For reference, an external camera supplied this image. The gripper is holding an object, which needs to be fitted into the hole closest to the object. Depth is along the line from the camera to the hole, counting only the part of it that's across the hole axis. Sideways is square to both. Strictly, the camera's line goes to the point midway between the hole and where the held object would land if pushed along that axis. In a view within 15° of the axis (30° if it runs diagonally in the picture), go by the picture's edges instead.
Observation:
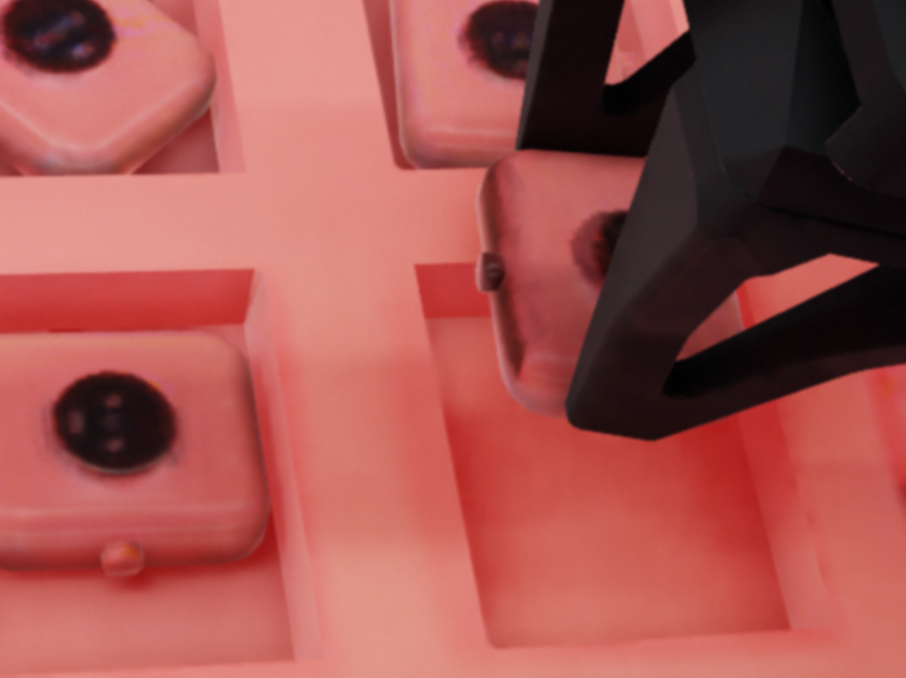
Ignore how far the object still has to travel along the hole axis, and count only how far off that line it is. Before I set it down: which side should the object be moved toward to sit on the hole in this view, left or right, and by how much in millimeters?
Right, 9.5 millimeters

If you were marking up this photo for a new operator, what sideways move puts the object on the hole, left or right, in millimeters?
Right, 9.5 mm

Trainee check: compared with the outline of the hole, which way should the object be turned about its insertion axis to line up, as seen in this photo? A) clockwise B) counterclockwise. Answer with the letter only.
B

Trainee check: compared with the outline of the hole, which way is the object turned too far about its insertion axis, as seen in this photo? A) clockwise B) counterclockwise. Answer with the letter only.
A

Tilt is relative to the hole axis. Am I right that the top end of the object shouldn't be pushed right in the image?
Yes

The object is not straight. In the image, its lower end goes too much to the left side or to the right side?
left

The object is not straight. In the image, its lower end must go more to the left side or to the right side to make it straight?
right

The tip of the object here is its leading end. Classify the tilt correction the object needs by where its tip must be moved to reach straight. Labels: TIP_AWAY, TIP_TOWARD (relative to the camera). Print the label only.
TIP_AWAY

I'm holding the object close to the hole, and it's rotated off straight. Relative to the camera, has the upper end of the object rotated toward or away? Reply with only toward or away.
away

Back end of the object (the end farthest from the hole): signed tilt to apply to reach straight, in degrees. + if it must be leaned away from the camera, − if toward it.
-1.9°

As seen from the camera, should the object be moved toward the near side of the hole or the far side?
near

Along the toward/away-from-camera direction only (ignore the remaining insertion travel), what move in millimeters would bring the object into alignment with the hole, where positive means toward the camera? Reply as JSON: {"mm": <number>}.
{"mm": 16.2}

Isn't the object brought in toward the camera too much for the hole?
No
